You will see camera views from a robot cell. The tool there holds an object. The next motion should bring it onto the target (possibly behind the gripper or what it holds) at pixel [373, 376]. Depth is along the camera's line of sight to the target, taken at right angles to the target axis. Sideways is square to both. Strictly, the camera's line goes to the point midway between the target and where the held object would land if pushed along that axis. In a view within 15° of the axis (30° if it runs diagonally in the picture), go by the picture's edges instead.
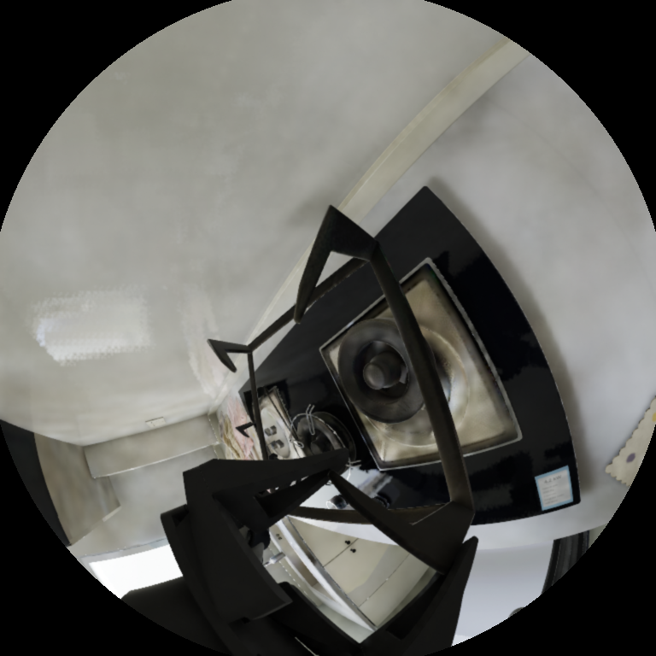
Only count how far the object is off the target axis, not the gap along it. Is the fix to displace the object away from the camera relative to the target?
No
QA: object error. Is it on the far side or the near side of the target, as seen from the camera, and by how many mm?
Far side, 6.4 mm
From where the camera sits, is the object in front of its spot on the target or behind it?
behind
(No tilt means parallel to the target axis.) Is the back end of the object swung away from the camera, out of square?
No
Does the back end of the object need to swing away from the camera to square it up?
Yes
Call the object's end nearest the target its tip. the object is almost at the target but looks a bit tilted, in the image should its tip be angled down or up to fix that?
its tip should be angled up.
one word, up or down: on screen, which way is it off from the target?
down
